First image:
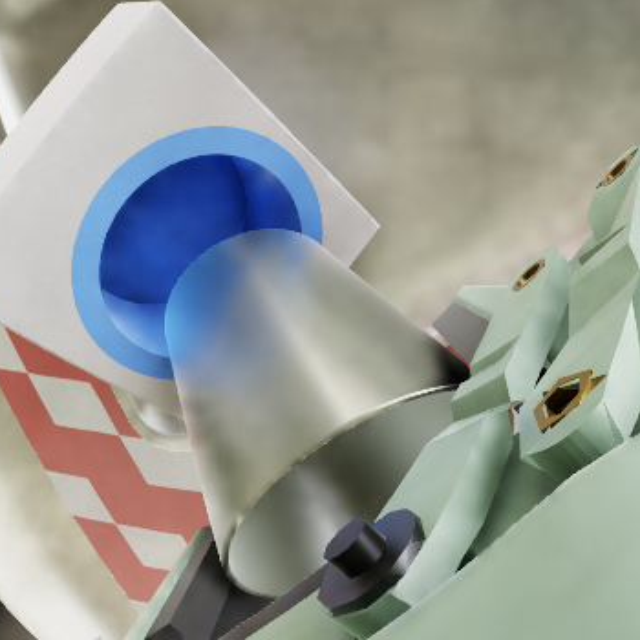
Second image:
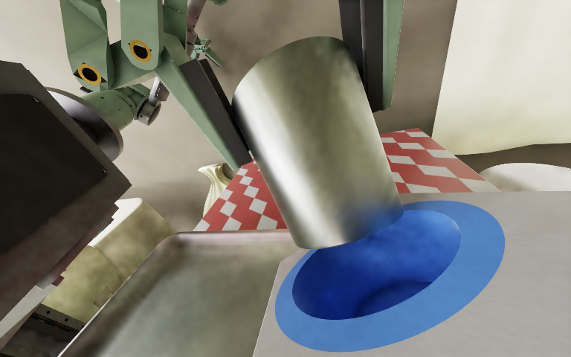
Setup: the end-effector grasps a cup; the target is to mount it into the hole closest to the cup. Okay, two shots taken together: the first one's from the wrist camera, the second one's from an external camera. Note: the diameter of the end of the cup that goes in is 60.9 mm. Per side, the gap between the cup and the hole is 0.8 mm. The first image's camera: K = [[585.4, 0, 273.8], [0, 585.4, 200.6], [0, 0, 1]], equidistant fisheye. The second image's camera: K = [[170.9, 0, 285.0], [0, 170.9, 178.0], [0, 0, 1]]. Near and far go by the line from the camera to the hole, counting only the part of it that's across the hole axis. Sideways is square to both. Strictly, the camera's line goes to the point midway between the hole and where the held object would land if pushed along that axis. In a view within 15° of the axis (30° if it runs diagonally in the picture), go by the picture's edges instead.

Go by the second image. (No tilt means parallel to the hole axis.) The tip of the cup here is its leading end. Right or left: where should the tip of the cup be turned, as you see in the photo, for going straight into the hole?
right
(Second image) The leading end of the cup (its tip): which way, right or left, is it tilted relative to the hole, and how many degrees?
Left, 10°
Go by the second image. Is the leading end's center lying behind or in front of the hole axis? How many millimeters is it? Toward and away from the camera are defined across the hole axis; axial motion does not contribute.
behind, 19 mm
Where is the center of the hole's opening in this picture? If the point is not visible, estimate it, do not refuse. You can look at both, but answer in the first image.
[207, 262]
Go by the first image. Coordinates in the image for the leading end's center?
[254, 310]
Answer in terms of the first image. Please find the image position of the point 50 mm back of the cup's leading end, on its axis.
[329, 429]
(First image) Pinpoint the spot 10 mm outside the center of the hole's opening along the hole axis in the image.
[222, 277]
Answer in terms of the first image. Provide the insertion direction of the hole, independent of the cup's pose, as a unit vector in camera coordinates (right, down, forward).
[-0.49, -0.29, 0.82]
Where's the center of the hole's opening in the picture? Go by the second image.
[359, 250]
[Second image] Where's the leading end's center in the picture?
[344, 224]
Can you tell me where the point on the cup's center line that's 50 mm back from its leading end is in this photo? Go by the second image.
[308, 136]
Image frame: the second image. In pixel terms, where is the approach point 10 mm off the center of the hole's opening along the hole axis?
[345, 228]
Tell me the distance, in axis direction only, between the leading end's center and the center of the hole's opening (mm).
6 mm
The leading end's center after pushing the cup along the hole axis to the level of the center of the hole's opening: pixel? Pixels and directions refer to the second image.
[351, 235]
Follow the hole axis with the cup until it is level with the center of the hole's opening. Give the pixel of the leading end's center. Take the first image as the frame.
[244, 300]
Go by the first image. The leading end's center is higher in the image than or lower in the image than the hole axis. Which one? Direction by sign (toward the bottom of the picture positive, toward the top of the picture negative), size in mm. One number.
0
